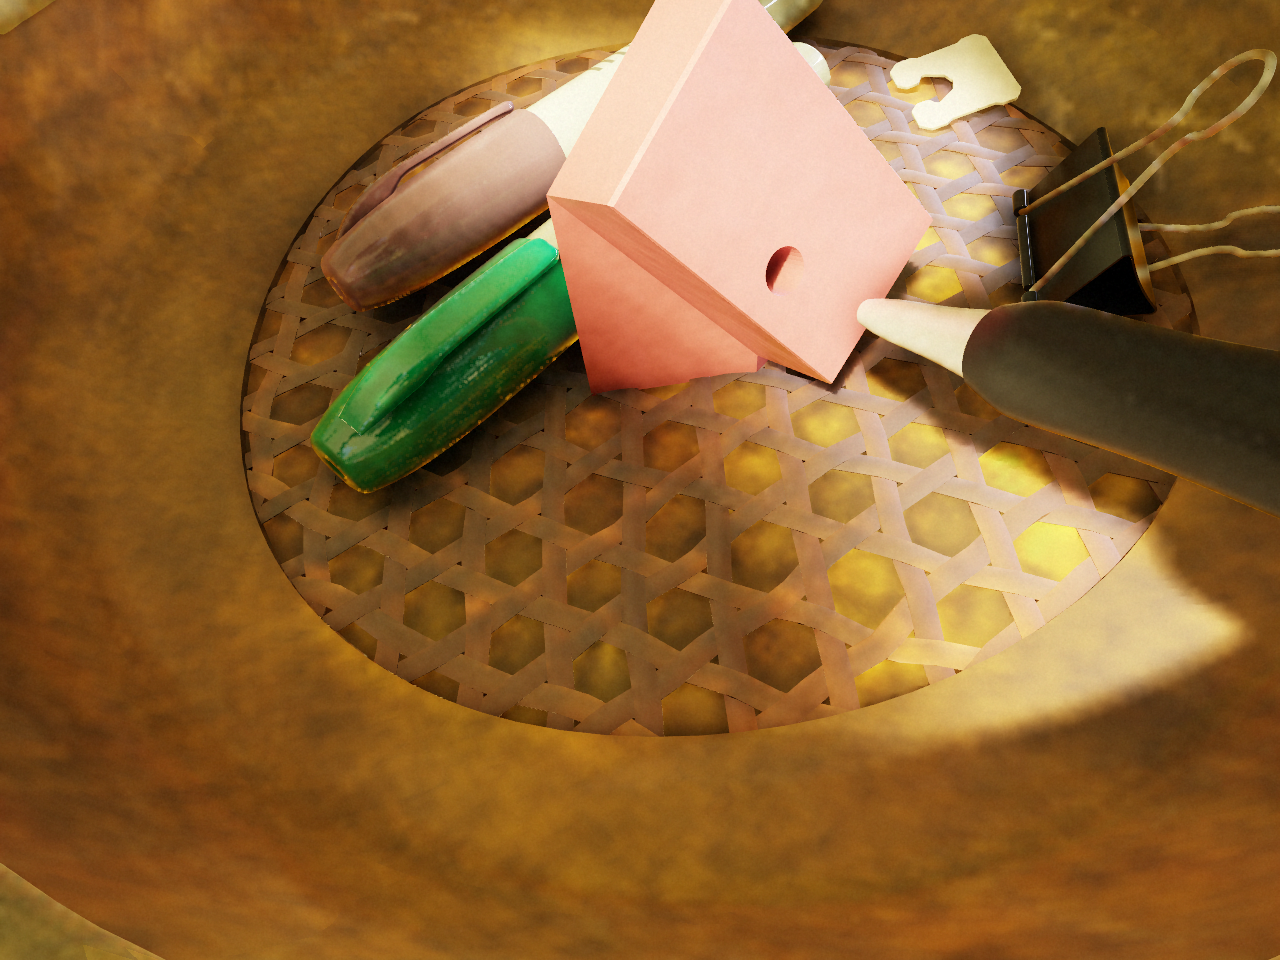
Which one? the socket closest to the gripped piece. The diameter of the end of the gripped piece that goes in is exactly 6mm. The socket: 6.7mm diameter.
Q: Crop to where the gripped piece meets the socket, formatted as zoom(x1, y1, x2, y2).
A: zoom(690, 20, 1230, 560)
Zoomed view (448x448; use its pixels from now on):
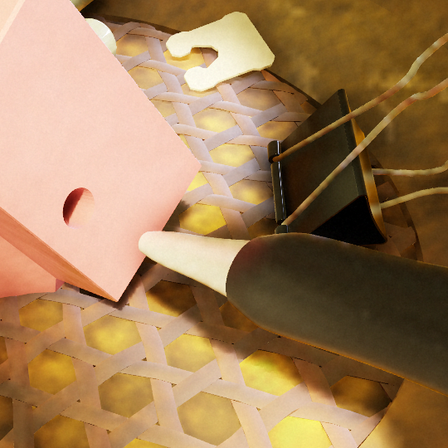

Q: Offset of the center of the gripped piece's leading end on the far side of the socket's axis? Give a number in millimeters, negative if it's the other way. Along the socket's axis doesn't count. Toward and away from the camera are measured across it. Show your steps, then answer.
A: Leading end at (145,241), socket at (78,208)
Gap along the axis ≈ 19.7 mm
Pushed straight in, it lands at (57,218)
Its miss has a component of 18.2 px toward the camera
Scale that way ≈ 4.67 px/mm
Offset = 18.2 / 4.67 = 3.9 mm
So: -3.9

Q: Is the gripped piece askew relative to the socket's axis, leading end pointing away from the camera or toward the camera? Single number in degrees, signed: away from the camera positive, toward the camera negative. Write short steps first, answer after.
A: Leading end at (145,241)
30 mm back along its center line: (362,305)
If it were straight, that would be at (369,300)
The difference has a component of 4.0 px toward the camera
At about 5.04 px/mm, that's 4.0 / 5.04 = 0.8 mm
Its tail end leans asin(0.8 / 30) = 2° that way, so its leading end points away from the camera
So: 2

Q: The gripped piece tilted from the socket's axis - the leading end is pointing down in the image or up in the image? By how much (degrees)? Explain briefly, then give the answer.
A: Leading end at (145,241)
30 mm back along its center line: (362,305)
If it were straight, that would be at (369,300)
The difference has a component of 6.3 px down in the image
At about 10.85 px/mm, that's 6.3 / 10.85 = 0.6 mm
Its tail end leans asin(0.6 / 30) = 1° that way, so its leading end points up in the image
So: up, 1°

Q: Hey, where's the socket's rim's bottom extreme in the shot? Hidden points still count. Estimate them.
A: (73,228)

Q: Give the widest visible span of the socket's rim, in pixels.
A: 42 px

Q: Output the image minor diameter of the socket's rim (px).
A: 30 px

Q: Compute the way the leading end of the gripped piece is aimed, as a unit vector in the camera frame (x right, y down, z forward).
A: [-0.46, -0.39, 0.80]

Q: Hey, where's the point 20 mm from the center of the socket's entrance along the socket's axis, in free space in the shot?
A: (171,229)

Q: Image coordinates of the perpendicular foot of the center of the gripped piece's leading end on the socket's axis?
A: (169,229)

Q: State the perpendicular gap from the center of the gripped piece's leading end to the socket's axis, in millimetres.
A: 4.6 mm
